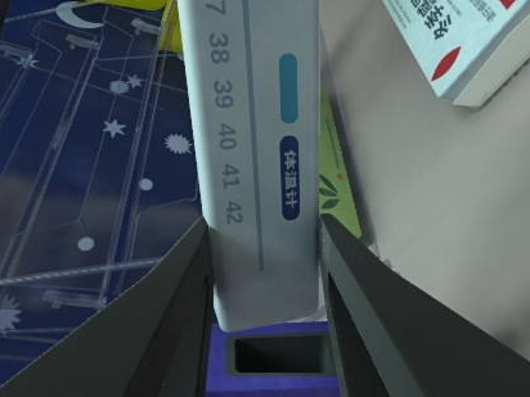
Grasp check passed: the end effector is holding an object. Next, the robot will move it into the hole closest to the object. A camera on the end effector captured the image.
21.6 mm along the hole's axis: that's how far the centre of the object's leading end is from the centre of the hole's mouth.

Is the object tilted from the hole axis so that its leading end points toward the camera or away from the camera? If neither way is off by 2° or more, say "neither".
toward
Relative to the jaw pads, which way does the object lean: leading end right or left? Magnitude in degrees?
right, 1°
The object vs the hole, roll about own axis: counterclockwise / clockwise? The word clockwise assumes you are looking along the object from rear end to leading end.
counterclockwise
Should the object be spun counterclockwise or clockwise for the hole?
Clockwise
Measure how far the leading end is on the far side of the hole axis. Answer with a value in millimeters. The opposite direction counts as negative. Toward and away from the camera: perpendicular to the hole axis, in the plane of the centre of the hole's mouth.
0
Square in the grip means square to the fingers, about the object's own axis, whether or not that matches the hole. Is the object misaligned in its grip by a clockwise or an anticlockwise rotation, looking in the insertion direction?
Anticlockwise
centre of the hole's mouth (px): (281, 355)
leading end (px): (267, 315)
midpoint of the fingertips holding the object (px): (266, 233)
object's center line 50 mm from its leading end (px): (259, 164)
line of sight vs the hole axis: 28°
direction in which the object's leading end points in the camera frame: [0.06, 0.93, 0.35]
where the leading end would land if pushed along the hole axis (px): (270, 355)
